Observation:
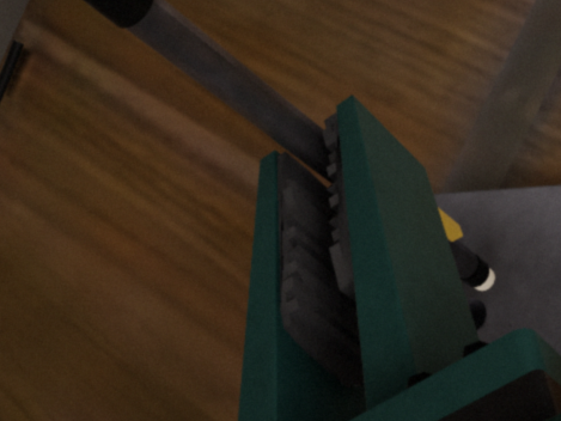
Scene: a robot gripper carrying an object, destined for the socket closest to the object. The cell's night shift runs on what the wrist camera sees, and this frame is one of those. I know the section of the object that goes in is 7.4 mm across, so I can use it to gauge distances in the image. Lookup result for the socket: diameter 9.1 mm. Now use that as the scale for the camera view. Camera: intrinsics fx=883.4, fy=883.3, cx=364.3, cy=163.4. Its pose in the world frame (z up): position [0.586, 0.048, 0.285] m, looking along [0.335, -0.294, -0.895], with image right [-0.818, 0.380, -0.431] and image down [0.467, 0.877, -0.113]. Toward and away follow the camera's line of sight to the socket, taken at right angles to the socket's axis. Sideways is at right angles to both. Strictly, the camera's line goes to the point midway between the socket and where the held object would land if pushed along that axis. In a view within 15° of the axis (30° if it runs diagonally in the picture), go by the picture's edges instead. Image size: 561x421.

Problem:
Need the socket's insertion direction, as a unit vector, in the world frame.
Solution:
[0.00, 0.37, -0.93]
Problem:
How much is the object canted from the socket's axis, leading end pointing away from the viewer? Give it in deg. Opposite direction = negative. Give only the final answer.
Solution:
-1
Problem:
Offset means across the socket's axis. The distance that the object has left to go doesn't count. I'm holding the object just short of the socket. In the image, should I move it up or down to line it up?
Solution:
down
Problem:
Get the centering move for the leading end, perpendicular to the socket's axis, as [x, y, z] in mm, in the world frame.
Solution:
[6.9, 6.1, 2.5]
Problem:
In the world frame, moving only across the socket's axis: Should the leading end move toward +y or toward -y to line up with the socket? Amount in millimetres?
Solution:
+y, 6.1 mm
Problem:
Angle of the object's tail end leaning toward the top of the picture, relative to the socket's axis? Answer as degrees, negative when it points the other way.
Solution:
1
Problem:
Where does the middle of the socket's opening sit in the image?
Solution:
(470, 315)
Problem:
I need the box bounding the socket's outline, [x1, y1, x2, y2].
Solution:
[454, 298, 486, 332]
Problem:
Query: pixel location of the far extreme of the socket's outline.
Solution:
(457, 306)
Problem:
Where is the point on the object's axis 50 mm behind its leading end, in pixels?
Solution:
(379, 197)
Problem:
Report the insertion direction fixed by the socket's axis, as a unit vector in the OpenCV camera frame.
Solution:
[0.54, 0.43, 0.72]
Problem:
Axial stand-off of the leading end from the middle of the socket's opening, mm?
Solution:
0.9 mm
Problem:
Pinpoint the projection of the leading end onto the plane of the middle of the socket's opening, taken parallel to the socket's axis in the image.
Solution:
(486, 281)
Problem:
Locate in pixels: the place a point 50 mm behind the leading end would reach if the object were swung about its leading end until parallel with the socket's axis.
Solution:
(380, 201)
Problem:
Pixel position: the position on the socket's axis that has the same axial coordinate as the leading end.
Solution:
(468, 314)
